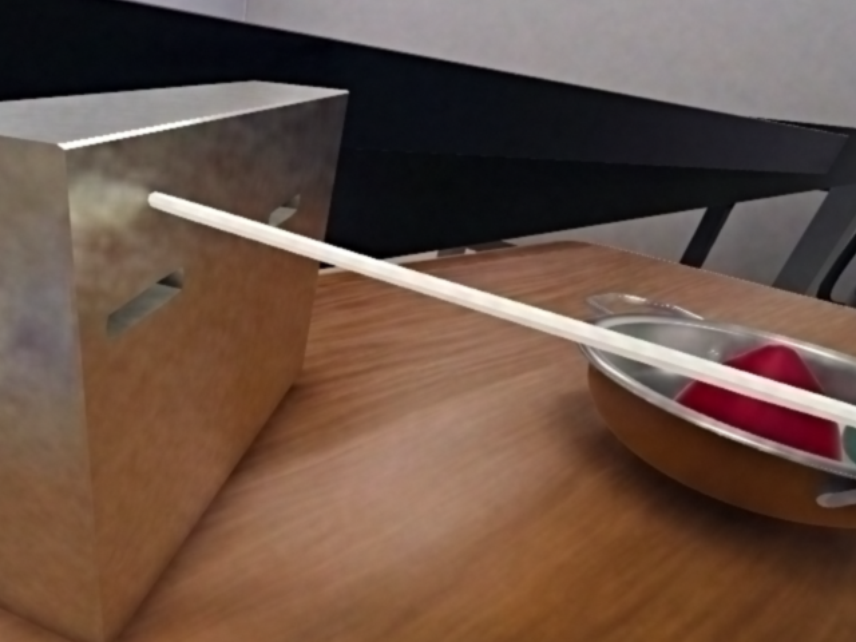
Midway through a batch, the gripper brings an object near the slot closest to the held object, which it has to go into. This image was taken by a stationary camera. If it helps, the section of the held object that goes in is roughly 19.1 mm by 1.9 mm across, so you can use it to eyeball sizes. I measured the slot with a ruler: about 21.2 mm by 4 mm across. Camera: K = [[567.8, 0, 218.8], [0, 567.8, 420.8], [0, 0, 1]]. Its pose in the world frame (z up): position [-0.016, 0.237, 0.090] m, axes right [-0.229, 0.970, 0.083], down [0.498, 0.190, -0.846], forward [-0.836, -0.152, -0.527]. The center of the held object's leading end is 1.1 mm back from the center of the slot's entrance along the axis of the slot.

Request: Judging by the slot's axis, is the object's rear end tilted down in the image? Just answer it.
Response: yes
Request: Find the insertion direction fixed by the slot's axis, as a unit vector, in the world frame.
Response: [-0.18, -0.98, 0.00]
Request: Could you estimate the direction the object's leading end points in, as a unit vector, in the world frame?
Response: [-0.04, -0.99, 0.16]
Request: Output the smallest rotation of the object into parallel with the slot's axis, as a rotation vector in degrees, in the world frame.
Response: [9, -2, -8]
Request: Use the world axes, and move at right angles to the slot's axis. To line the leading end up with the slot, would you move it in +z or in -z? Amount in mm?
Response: -z, 14.0 mm
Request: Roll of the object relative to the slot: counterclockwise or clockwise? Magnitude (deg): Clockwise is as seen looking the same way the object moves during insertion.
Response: clockwise, 19°
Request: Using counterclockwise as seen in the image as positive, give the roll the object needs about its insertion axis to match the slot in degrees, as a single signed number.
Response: 19
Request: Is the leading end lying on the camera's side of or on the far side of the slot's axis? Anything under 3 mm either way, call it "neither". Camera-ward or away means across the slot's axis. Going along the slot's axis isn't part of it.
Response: camera's side
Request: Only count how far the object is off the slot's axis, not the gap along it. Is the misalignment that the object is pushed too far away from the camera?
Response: No
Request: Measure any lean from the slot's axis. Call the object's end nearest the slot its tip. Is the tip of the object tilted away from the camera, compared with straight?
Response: No
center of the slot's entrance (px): [149, 301]
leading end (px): [150, 198]
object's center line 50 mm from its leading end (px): [557, 332]
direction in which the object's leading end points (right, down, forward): [-0.93, -0.34, 0.10]
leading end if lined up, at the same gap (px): [155, 302]
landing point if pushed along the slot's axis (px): [142, 196]
